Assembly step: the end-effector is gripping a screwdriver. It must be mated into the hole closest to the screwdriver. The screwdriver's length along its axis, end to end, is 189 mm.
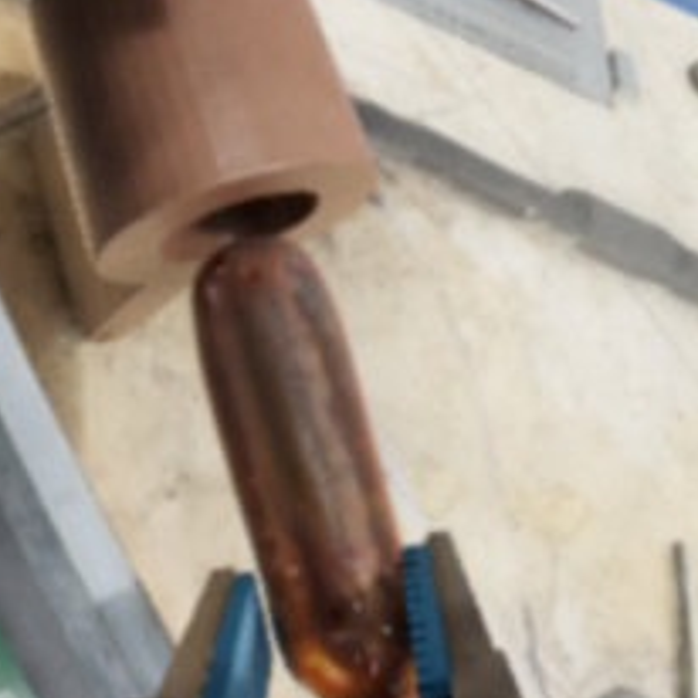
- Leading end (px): (243, 250)
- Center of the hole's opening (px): (238, 228)
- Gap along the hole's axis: 2 mm
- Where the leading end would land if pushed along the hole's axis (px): (239, 237)
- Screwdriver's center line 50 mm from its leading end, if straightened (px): (336, 527)
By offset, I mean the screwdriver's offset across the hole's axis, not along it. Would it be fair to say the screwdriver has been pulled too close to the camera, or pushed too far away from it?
pushed
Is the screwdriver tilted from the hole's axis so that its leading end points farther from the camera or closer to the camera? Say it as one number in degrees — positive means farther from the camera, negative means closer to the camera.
12
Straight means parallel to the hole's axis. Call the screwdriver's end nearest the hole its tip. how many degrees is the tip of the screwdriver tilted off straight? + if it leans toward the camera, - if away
-12°
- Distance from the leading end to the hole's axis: 5 mm
